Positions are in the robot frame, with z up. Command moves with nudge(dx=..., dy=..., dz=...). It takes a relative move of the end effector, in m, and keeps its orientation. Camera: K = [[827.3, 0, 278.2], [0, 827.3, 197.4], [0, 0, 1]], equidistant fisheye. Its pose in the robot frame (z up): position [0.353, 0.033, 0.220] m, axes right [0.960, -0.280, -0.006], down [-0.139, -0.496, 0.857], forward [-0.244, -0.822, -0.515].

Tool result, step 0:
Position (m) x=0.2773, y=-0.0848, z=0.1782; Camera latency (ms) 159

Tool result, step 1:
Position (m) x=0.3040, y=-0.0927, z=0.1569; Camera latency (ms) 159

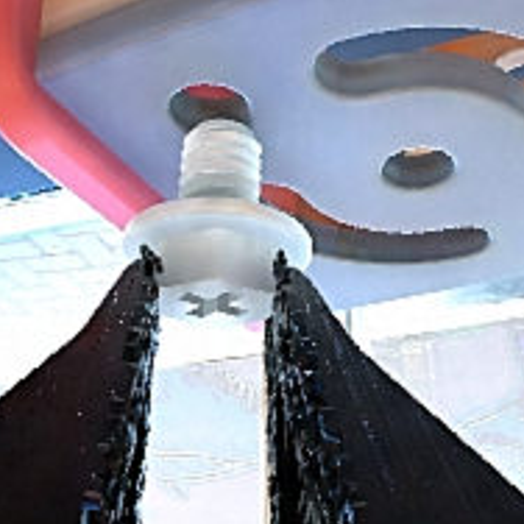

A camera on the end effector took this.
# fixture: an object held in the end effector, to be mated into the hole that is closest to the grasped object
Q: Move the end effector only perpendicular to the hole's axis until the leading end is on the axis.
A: nudge(dx=-0.0002, dy=0.0060, dz=0.0000)

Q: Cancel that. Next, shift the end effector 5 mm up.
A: nudge(dx=0.0000, dy=0.0000, dz=0.0050)

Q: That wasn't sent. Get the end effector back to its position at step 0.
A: nudge(dx=-0.0267, dy=0.0079, dz=0.0213)
